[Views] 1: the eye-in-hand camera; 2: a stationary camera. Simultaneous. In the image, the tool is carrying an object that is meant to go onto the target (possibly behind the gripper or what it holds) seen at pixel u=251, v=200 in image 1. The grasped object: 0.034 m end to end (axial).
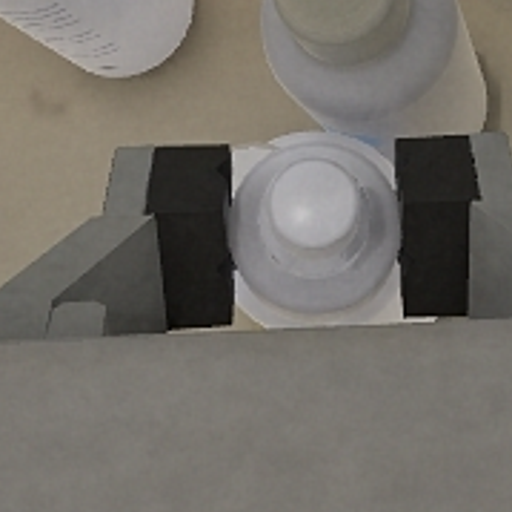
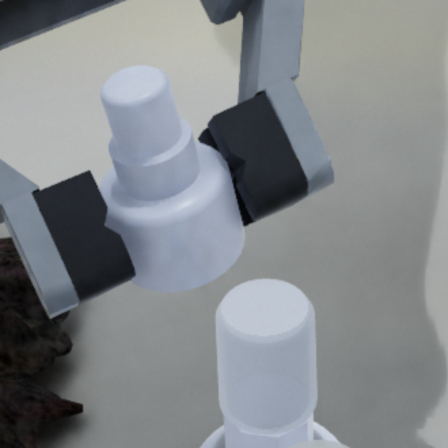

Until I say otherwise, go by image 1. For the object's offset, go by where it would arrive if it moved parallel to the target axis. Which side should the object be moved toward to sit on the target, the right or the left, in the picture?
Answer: left

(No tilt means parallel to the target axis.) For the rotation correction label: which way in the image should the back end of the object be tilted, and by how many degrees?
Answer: Left, 10°

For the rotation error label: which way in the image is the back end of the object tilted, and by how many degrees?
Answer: Right, 10°

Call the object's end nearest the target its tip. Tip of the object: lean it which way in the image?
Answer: Right

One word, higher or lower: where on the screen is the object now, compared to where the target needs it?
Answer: lower

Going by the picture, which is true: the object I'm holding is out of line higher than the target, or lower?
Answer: lower

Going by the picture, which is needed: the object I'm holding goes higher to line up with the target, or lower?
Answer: higher

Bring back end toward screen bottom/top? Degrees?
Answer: Toward screen bottom, 2°
